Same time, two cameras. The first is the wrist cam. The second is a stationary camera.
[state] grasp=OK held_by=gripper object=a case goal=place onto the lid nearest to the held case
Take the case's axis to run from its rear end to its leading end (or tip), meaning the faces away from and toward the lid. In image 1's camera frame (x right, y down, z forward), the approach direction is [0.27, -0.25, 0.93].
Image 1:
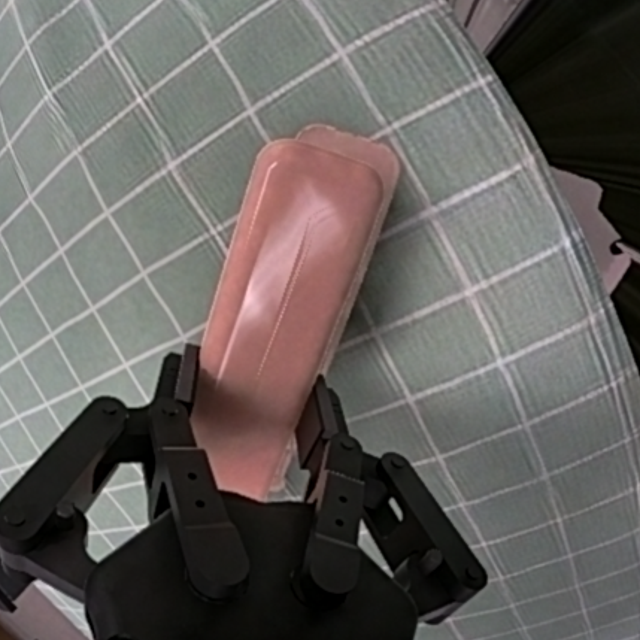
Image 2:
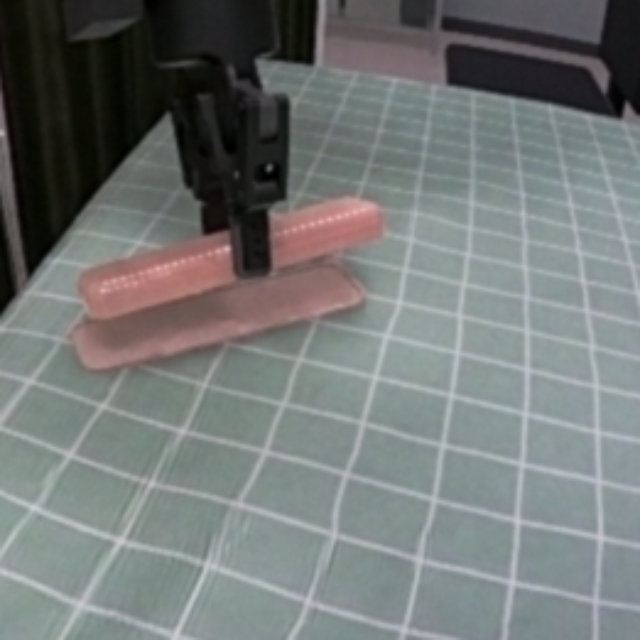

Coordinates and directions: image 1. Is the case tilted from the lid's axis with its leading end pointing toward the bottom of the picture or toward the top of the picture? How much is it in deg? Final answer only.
3° up
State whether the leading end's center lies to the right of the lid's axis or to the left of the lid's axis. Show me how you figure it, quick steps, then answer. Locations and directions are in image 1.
Leading end at (247, 377), lid at (288, 338)
Gap along the axis ≈ 34.9 mm
Pushed straight on, it lands at (272, 344)
Its miss has a component of 16.3 px left
Scale that way ≈ 2.02 px/mm
Offset = 16.3 / 2.02 = 8.1 mm
=> left
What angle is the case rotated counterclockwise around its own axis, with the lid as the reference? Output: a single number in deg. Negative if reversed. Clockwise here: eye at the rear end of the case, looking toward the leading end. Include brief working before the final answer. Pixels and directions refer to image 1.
Across its leading end, its midline runs from (195, 365) to (298, 388)
Matched to the lid, that would run from (195, 366) to (298, 387)
So it's rolled about 1° clockwise
=> -1
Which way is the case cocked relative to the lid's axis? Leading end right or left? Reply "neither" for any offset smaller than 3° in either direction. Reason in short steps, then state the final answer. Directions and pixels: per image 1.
Leading end at (247, 377)
20 mm back along its center line: (249, 404)
If it were straight, that would be at (229, 401)
The difference has a component of 19.0 px right
At about 2.5 px/mm, that's 19.0 / 2.5 = 7.6 mm
Its rear end leans asin(7.6 / 20) = 22° that way, so its leading end points left
=> left
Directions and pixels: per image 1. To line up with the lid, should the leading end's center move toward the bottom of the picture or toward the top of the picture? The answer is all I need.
up
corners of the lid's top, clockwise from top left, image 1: (301, 116), (411, 152), (279, 494), (203, 460)
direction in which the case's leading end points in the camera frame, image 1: [-0.12, -0.31, 0.94]
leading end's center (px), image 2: (239, 268)
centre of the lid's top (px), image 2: (224, 309)
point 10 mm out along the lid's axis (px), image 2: (225, 297)
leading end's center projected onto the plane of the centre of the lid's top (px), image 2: (237, 313)
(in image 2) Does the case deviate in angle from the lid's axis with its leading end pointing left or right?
right
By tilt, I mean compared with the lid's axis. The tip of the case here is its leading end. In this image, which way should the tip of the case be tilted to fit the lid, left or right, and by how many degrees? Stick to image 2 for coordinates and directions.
Left, 13 degrees
